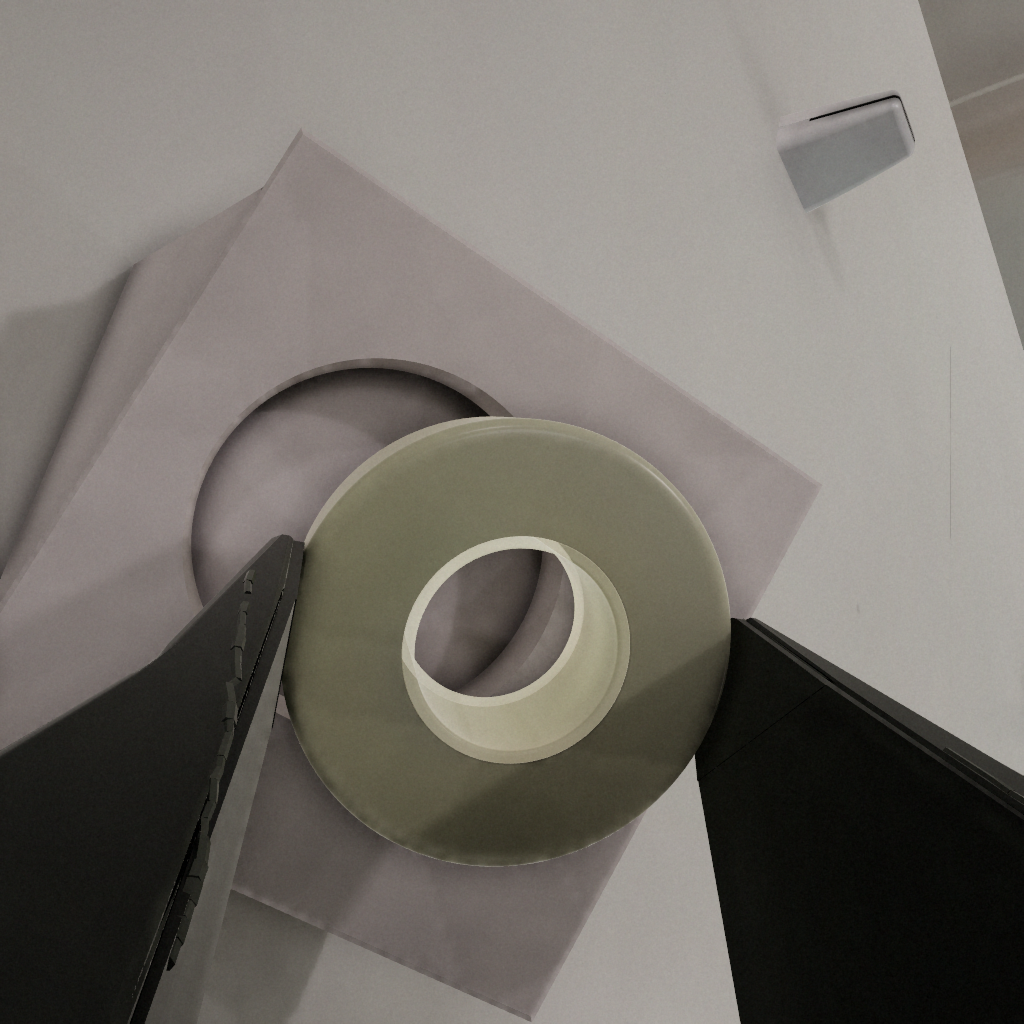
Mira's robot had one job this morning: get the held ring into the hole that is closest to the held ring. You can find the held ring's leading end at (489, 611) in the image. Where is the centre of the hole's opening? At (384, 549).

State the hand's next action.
Tilt the held ring's rear end 3.4° right and 4.3° up in the image, pivoting on its leading end. Shift the held ring 11.2 mm left and 6.7 mm up in the image. Then slide it straight in.
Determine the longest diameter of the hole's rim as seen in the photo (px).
384 px
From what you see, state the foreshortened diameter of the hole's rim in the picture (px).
376 px
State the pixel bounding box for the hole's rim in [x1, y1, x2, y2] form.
[182, 358, 564, 736]
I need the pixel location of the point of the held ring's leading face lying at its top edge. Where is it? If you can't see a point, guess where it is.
(491, 416)
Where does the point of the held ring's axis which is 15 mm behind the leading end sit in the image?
(513, 644)
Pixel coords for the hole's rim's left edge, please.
(182, 553)
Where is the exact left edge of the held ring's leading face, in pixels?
(289, 616)
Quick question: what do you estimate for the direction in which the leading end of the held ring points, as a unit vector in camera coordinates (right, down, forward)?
[-0.19, -0.12, 0.97]
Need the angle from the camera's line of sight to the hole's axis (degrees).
7.9°
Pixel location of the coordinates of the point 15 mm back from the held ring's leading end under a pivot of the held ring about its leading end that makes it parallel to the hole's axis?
(521, 633)
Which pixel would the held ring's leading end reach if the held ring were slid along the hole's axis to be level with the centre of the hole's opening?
(466, 596)
